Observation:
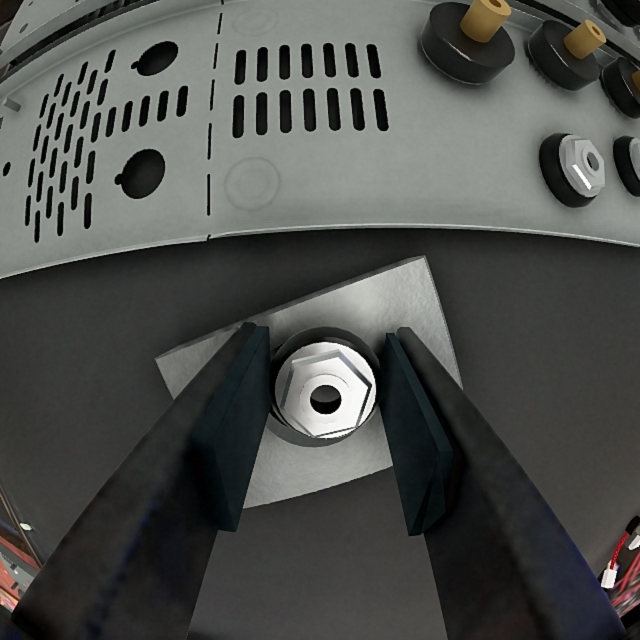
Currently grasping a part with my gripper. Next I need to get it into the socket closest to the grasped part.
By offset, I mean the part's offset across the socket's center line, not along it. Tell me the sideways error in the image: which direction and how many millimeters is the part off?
Right, 3 mm
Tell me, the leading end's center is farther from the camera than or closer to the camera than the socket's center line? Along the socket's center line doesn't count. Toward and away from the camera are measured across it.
closer
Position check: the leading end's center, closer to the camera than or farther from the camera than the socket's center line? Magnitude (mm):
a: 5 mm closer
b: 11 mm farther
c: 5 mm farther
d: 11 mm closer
a
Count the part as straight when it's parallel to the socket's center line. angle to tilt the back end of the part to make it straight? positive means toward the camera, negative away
-3.8°
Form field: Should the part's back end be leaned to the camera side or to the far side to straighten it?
The back end should be leaned 3.8° to the far side.
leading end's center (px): (325, 381)
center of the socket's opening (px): (312, 395)
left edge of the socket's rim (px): (252, 396)
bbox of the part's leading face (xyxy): [269, 326, 380, 432]
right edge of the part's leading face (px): (380, 379)
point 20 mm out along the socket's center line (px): (312, 429)
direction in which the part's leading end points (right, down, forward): [0.00, -0.07, 1.00]
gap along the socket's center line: 2 mm
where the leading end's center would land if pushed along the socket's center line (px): (324, 379)
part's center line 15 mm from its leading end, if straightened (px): (327, 403)
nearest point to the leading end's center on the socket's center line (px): (312, 398)
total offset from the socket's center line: 6 mm
